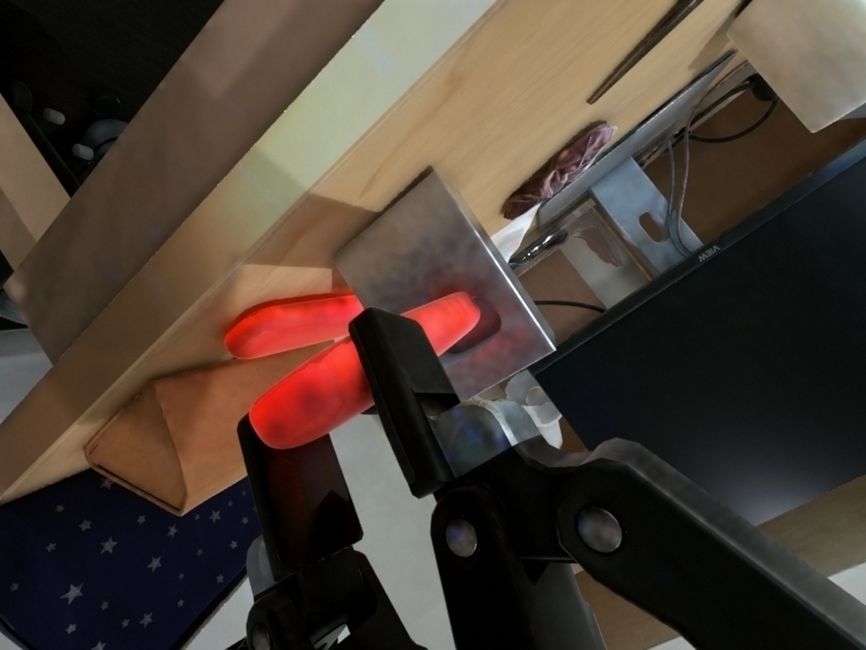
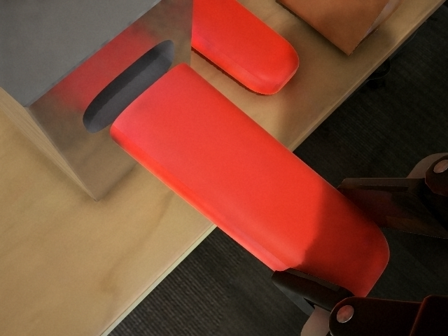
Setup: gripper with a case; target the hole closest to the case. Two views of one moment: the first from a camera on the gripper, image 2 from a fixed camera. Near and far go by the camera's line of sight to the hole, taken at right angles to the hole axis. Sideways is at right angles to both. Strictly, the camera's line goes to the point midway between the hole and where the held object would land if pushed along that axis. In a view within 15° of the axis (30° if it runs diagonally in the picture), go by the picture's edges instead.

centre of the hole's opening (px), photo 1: x=455, y=334
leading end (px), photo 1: x=438, y=326
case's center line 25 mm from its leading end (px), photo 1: x=422, y=336
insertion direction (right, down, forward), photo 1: [0.30, -0.14, 0.94]
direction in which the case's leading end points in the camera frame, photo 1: [0.28, -0.15, 0.95]
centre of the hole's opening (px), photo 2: x=132, y=86
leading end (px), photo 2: x=150, y=101
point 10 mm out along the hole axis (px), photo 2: x=151, y=102
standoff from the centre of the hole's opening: 6.2 mm
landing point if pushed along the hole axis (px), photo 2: x=139, y=91
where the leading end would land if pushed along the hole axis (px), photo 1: x=442, y=324
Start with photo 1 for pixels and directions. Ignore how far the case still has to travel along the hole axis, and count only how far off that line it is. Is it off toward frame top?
Yes
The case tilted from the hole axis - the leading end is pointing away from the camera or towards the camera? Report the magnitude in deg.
0°
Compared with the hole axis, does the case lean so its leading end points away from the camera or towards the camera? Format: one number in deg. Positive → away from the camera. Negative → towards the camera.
0
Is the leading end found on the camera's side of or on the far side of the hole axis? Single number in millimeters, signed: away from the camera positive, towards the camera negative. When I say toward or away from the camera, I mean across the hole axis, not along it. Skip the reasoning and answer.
3.2
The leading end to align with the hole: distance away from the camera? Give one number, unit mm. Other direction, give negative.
-3.2
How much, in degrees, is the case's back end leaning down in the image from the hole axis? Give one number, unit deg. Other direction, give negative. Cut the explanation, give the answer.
1
